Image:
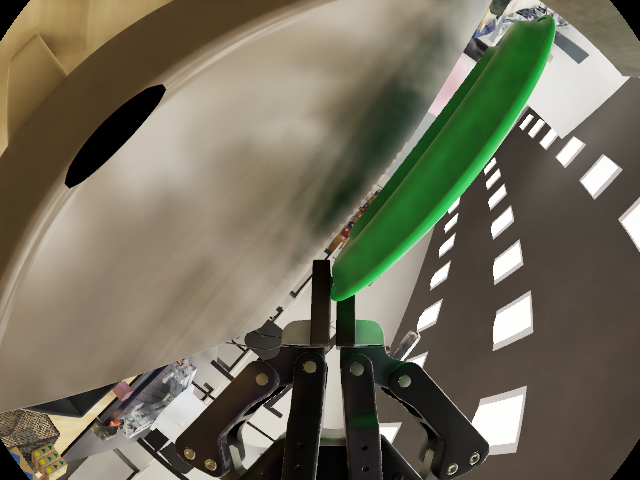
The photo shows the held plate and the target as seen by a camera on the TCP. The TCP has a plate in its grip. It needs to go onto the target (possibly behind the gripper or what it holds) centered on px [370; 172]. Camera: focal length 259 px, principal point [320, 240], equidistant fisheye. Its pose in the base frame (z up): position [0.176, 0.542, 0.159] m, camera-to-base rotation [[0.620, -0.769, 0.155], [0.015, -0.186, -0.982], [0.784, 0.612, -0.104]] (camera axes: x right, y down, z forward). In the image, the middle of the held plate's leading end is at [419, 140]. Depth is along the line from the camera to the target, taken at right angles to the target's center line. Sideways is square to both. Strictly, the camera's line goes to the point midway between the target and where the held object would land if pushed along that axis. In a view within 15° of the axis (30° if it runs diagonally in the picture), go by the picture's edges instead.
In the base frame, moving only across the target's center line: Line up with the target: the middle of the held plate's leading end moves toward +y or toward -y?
-y
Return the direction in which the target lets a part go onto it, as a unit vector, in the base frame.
[0.00, 0.00, -1.00]
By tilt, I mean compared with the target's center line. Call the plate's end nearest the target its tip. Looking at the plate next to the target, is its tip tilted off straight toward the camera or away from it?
Its tip is tilted off toward the camera.
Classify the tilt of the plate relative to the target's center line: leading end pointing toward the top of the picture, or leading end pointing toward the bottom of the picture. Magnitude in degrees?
1 deg up
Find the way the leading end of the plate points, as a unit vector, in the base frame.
[0.00, 0.04, -1.00]
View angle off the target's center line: 84 deg
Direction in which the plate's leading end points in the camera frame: [-0.78, -0.62, 0.07]
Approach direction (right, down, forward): [-0.78, -0.61, 0.10]
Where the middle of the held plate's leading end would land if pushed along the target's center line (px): [403, 128]
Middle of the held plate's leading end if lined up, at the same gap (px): [386, 184]
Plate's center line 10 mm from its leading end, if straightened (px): [435, 152]
